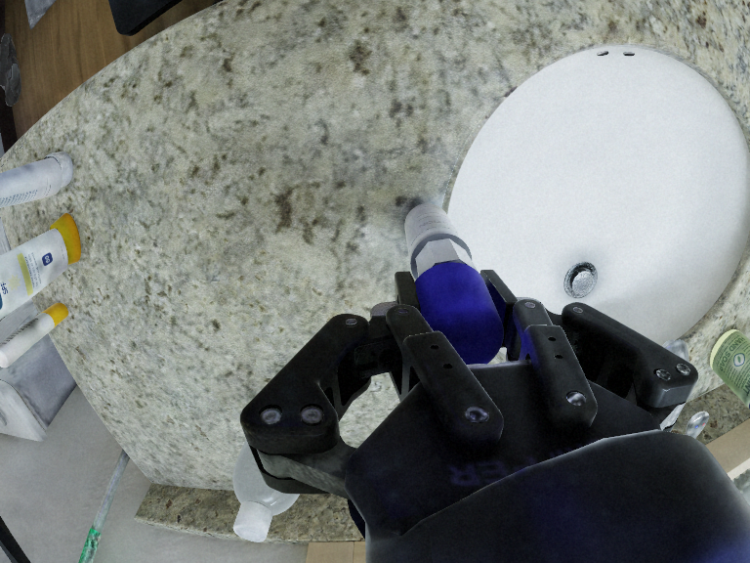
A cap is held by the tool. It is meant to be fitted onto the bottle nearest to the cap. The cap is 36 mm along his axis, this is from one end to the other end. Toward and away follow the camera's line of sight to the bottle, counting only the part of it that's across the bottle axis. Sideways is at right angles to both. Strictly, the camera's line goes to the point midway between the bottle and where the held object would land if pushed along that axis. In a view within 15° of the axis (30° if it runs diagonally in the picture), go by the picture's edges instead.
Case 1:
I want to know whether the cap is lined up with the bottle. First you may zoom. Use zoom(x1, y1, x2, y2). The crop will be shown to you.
zoom(400, 240, 530, 370)
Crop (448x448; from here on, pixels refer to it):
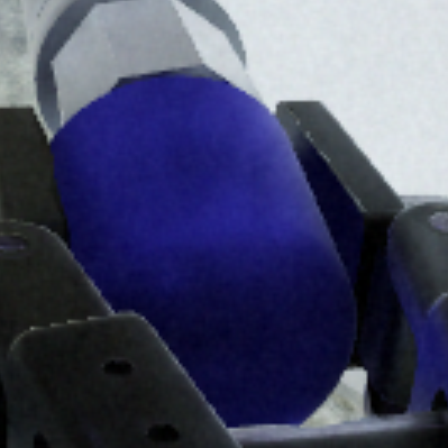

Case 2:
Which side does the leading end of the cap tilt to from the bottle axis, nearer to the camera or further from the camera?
Nearer

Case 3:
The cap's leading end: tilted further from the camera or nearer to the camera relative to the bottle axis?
Nearer

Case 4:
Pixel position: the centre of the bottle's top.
[174, 165]

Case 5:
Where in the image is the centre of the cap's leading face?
[164, 192]

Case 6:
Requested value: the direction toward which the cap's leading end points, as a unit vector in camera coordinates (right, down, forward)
[-0.01, -0.55, 0.84]

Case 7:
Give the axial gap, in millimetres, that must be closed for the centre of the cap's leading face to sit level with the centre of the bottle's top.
7.9 mm

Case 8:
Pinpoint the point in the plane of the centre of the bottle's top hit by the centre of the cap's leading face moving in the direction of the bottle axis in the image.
[156, 167]

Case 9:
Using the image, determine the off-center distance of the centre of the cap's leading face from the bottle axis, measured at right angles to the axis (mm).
2.6
